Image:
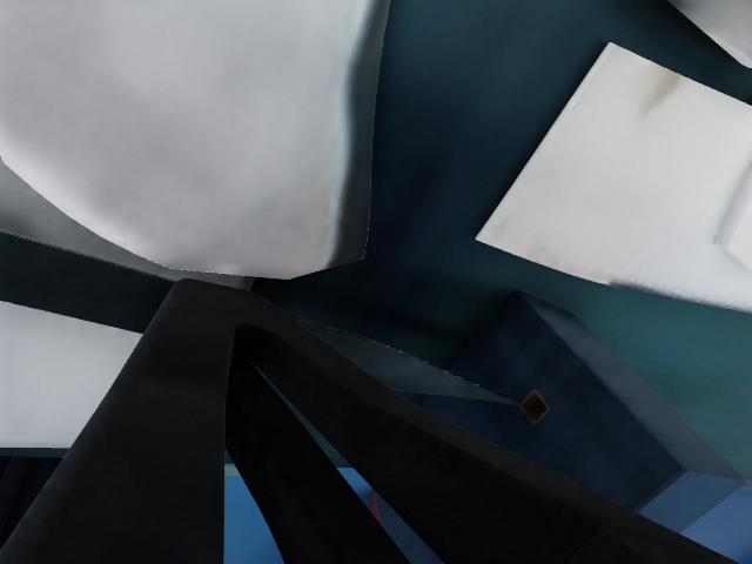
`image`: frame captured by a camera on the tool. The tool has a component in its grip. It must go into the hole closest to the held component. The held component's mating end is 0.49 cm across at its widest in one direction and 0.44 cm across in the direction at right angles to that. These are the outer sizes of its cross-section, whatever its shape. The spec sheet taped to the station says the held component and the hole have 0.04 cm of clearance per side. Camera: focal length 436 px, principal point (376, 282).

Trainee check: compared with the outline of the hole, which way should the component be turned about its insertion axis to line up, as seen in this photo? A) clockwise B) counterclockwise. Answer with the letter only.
A

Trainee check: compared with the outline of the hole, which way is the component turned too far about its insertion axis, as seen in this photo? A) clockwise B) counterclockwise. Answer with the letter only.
B

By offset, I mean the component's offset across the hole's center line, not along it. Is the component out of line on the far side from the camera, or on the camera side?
On the far side from the camera, 5 mm.

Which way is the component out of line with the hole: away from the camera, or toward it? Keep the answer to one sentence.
It is out of line away from the camera.

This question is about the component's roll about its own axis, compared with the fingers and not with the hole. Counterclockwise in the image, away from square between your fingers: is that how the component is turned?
Yes

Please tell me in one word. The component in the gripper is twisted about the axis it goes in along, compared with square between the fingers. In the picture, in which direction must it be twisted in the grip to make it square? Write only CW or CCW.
CW
